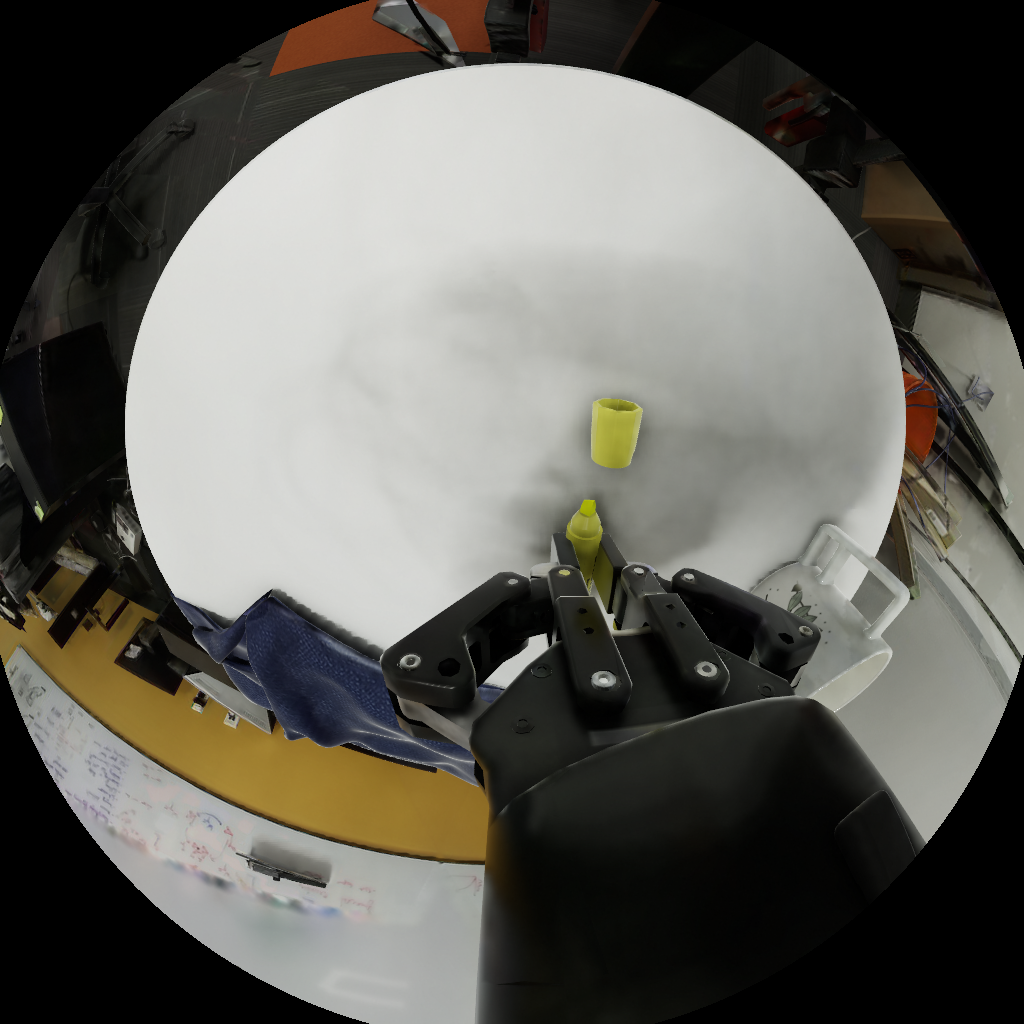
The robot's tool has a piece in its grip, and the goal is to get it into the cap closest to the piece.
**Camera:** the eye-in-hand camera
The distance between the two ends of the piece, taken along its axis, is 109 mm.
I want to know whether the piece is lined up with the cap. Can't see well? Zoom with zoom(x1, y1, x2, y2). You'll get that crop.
zoom(530, 420, 670, 560)
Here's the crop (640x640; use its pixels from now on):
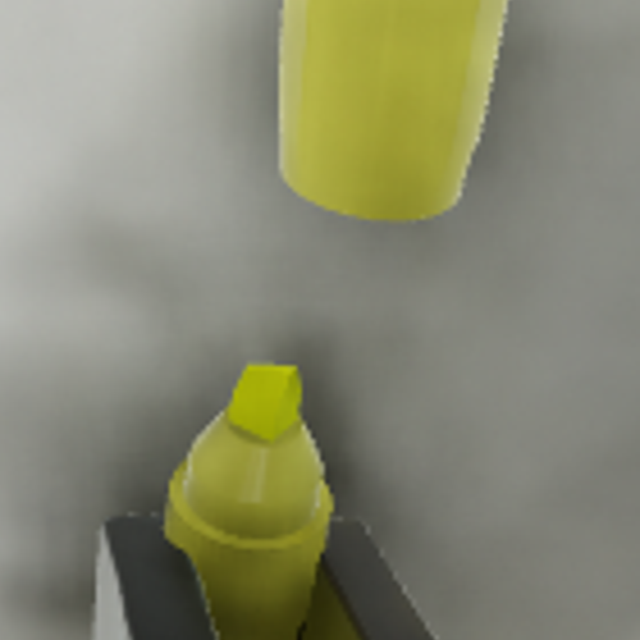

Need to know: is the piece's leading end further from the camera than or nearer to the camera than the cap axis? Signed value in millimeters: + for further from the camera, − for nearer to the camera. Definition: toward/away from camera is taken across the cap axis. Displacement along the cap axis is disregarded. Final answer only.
-6.0

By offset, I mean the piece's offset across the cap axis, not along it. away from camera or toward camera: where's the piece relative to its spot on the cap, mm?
toward camera, 6.0 mm

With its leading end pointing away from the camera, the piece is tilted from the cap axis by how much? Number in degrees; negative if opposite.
-3

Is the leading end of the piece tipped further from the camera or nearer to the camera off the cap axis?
Nearer

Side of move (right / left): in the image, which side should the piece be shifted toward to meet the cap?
Right

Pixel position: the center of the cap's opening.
(370, 181)

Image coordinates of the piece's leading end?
(276, 361)

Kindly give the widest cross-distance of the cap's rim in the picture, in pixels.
164

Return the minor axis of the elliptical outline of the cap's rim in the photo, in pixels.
68

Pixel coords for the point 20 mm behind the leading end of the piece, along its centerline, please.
(250, 529)

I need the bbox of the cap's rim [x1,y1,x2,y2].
[288, 147, 451, 218]

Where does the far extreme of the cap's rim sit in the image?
(372, 148)

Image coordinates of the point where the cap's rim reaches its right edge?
(451, 193)

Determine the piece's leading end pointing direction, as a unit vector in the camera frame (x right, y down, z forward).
[0.00, -0.80, -0.60]

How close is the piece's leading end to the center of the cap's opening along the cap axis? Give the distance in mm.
16.3 mm

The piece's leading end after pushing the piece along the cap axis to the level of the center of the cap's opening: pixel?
(297, 200)

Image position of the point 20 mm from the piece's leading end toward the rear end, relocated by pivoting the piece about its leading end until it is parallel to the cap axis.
(251, 536)
